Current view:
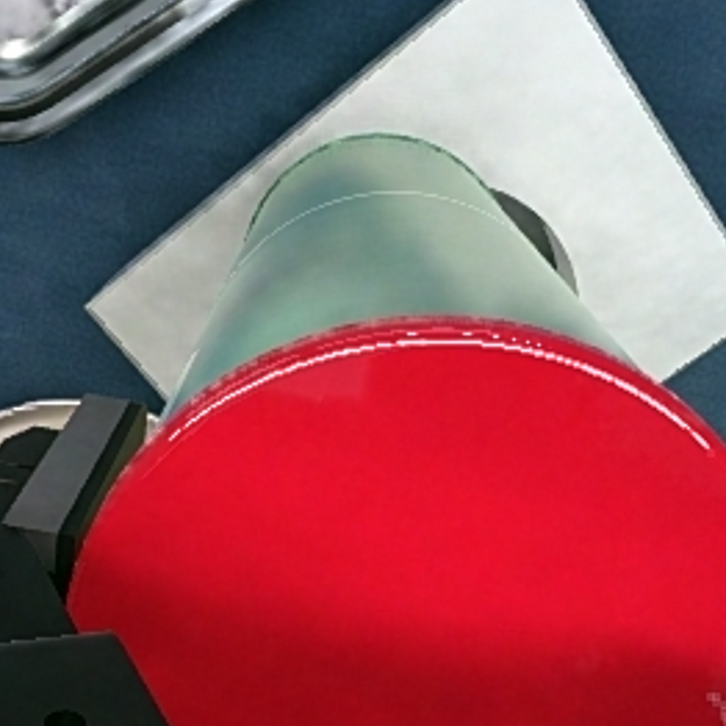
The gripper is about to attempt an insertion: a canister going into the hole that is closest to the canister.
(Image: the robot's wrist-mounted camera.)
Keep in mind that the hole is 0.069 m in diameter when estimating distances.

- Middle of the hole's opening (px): (449, 317)
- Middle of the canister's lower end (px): (377, 276)
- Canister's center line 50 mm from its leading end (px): (383, 322)
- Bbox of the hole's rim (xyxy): [320, 183, 578, 439]
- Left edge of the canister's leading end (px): (241, 276)
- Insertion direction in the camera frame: [-0.01, -0.41, 0.91]
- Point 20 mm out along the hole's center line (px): (455, 334)
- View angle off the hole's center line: 14 deg
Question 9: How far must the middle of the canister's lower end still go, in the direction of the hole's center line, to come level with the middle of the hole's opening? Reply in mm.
Unclear when looking along the axis: roughly 6 to 38 mm. A side view would settle it.
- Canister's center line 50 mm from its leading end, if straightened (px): (383, 322)
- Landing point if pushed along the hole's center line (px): (376, 265)
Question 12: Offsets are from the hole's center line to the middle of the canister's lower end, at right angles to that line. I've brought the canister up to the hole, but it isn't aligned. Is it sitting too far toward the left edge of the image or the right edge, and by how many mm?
The left edge, 20 mm
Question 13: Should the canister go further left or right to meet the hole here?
right
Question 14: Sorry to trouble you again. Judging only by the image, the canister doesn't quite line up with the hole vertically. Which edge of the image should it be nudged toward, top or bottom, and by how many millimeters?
Bottom, 14 mm
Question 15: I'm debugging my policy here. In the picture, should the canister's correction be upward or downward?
Downward
